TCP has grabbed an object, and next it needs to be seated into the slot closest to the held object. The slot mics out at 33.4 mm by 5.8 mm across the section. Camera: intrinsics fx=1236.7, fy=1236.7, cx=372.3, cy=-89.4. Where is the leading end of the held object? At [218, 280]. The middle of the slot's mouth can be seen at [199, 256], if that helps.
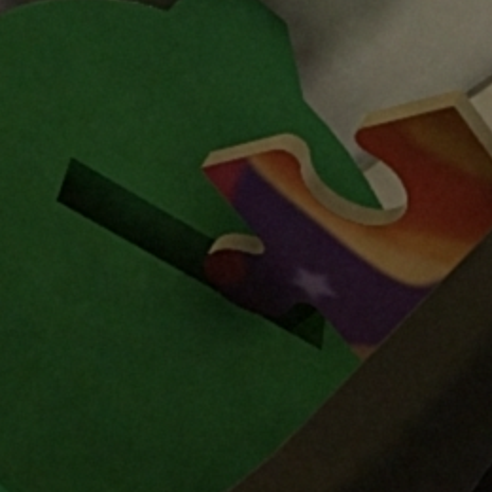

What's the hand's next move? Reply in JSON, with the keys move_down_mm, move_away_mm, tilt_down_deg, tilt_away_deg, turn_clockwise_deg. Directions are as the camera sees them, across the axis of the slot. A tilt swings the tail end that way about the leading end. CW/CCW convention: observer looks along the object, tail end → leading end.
{"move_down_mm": -3.1, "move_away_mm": 1.4, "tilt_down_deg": -19, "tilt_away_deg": 7, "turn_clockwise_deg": -11}
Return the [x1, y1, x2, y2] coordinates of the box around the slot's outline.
[56, 156, 326, 351]
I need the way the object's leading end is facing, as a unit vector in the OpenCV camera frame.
[-0.76, 0.29, 0.58]
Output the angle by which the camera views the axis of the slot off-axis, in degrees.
46.9 degrees
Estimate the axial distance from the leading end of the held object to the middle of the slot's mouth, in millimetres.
1.5 mm
